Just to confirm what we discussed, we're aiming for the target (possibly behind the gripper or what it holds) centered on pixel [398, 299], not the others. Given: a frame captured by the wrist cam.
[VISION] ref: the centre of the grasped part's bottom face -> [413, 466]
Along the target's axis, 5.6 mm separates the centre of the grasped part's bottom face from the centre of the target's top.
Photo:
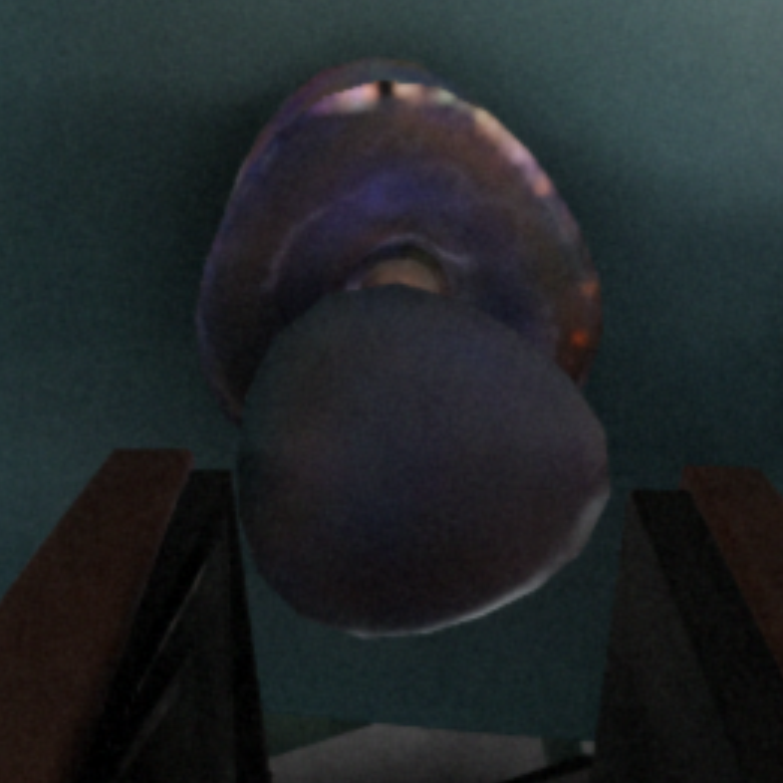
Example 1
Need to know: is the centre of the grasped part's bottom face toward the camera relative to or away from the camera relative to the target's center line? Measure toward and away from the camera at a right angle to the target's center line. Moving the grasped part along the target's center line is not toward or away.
away
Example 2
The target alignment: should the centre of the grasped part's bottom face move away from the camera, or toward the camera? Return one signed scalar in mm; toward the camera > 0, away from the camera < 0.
7.8
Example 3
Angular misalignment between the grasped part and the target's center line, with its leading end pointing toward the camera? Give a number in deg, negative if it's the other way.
-2
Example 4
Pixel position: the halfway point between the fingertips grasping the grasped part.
[429, 687]
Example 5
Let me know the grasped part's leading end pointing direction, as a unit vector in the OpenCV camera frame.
[-0.03, -0.46, 0.89]
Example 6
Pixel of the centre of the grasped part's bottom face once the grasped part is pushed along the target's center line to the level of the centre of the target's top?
[406, 430]
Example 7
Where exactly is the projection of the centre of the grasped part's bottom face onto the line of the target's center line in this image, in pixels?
[404, 326]
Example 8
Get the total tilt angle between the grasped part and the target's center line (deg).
3
